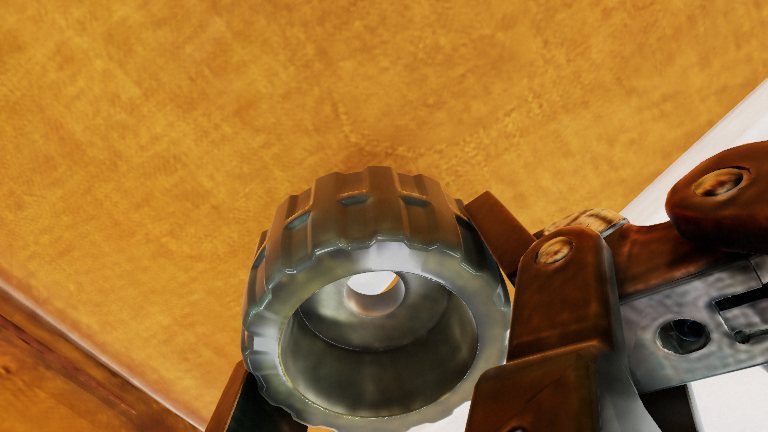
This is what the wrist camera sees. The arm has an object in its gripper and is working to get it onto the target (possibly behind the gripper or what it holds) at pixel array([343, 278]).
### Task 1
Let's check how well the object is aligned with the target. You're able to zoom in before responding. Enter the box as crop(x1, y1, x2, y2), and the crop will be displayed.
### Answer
crop(150, 32, 550, 432)
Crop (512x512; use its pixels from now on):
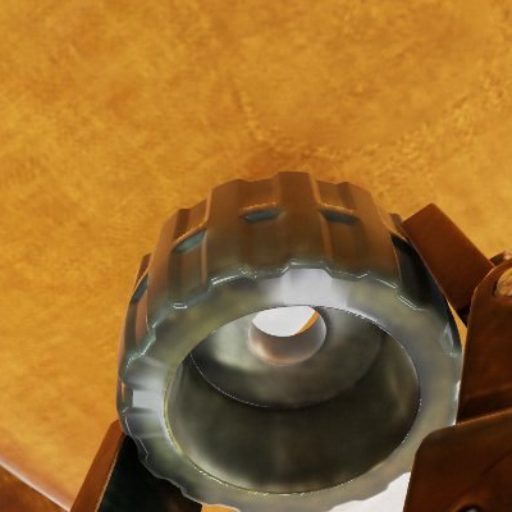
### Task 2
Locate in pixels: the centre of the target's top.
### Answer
(247,315)
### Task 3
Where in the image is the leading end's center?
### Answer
(284,304)
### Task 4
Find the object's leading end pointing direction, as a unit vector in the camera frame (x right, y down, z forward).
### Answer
[-0.08, -0.48, 0.87]
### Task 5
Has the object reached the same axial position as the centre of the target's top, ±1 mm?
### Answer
yes
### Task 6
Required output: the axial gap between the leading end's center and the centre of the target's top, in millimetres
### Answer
0.8 mm
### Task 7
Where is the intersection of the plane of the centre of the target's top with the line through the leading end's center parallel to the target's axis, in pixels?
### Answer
(284,302)
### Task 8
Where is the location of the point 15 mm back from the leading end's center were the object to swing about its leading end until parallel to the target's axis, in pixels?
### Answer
(287,350)
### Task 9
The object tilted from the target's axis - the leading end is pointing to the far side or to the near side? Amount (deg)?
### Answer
near side, 1°
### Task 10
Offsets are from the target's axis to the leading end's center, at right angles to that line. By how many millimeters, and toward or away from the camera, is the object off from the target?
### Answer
3.0 mm toward the camera.
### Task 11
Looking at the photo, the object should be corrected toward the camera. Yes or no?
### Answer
No
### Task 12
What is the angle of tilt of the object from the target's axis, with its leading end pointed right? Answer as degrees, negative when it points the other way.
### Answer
-1
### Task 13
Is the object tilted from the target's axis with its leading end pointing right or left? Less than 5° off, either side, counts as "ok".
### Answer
ok
